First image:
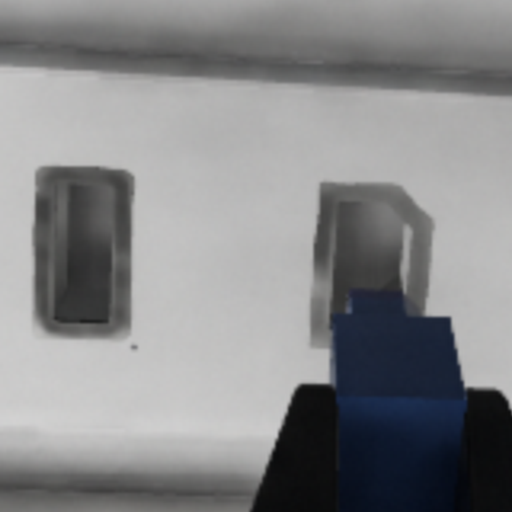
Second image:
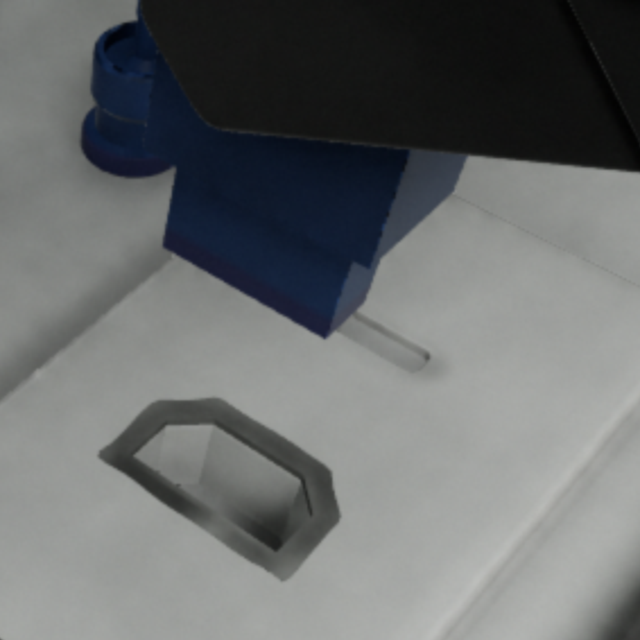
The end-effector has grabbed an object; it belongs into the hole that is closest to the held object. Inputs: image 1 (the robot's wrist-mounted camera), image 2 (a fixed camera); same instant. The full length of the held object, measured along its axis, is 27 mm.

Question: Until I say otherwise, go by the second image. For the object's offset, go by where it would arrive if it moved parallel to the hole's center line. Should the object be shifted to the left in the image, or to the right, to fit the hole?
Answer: It should be shifted to the right.
